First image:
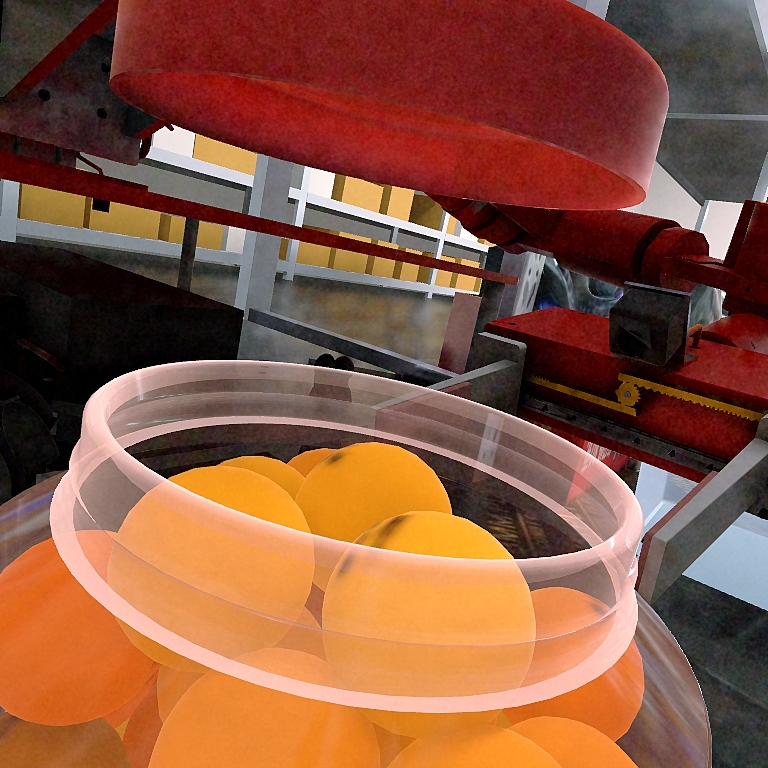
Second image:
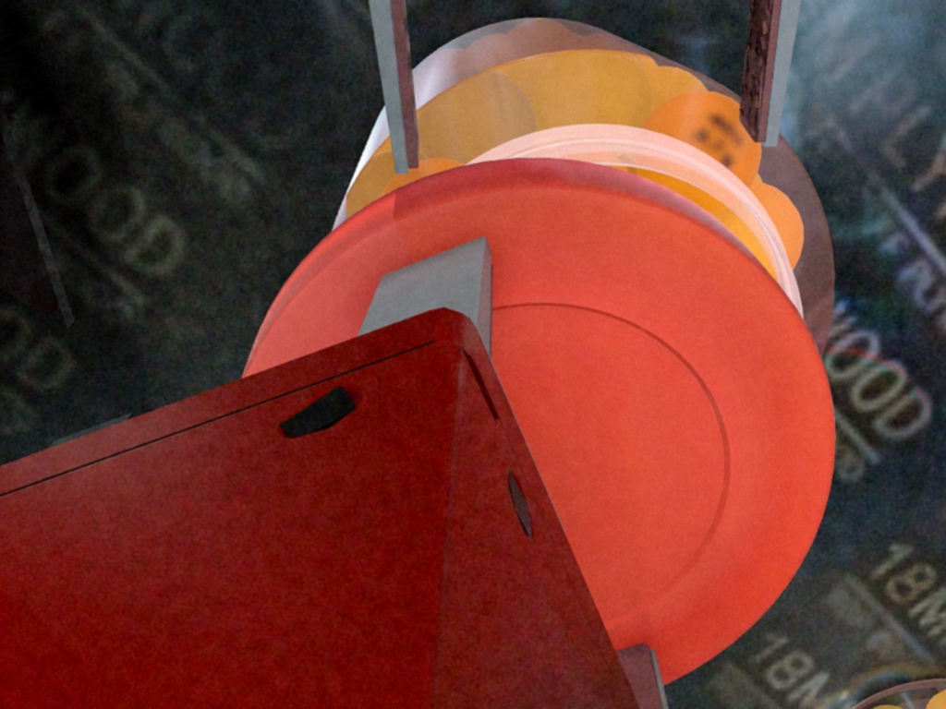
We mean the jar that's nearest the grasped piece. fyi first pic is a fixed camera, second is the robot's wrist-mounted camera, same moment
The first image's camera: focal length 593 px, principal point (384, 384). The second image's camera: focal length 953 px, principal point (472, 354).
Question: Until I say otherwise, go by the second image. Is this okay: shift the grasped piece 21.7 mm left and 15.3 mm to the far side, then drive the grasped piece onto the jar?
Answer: No. That move goes the wrong way. Shift the grasped piece 21.7 mm right and 15.3 mm to the far side. Then guide it straight on.
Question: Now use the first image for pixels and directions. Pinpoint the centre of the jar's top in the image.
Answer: (372, 427)
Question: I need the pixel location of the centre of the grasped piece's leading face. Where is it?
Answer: (383, 158)
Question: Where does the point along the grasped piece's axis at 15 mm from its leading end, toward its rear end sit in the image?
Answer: (394, 95)
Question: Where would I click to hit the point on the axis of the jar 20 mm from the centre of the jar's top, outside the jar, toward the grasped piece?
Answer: (390, 345)
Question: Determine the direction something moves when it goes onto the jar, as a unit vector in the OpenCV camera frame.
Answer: [-0.20, 0.96, 0.21]
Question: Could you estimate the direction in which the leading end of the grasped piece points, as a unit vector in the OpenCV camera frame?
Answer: [-0.19, 0.96, 0.22]
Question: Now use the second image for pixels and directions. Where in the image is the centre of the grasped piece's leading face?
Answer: (525, 438)
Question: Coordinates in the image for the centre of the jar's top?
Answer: (594, 363)
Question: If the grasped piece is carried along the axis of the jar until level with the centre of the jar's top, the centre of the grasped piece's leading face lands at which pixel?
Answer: (508, 336)
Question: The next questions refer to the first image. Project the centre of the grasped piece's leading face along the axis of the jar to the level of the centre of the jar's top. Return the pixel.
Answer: (337, 394)
